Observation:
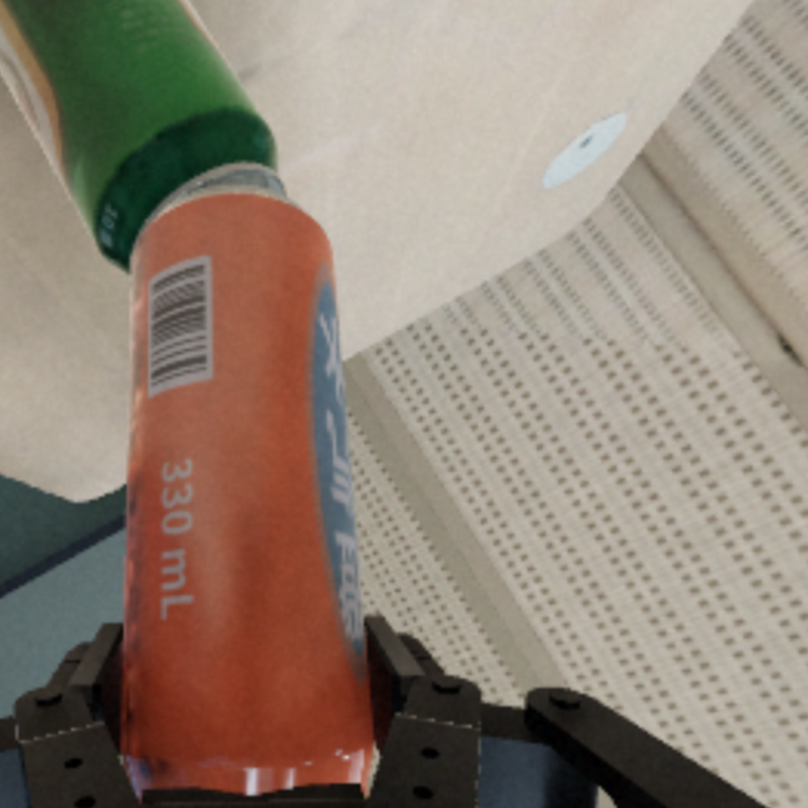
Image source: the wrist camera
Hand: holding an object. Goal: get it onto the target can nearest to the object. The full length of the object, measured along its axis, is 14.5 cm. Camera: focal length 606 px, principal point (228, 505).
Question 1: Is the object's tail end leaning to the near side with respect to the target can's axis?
yes

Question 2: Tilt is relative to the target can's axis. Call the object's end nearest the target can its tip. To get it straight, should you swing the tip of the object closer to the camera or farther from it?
closer

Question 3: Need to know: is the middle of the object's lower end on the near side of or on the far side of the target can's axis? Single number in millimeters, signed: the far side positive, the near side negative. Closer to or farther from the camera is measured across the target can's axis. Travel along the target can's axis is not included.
-15.8

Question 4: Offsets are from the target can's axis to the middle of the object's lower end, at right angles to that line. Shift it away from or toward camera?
Away

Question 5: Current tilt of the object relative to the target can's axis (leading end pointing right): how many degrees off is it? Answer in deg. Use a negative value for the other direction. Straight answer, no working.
+24

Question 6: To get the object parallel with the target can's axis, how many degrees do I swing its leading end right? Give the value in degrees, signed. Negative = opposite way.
-24

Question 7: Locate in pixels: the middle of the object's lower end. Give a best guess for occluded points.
(231, 248)

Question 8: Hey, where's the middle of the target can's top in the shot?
(212, 242)

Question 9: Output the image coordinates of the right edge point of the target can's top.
(286, 189)

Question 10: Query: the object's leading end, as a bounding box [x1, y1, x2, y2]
[145, 181, 317, 299]

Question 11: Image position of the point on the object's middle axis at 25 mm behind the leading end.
(234, 324)

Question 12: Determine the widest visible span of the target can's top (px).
178 px

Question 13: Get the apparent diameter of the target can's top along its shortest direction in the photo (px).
97 px

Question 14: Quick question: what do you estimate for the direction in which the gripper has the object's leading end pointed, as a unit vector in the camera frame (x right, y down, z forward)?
[-0.02, -0.96, 0.27]

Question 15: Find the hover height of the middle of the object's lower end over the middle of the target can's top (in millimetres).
14.8 mm

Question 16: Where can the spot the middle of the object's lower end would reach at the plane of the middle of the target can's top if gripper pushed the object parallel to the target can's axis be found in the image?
(207, 208)

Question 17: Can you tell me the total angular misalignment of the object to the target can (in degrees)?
27 degrees

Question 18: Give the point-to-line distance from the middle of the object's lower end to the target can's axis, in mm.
16.3 mm
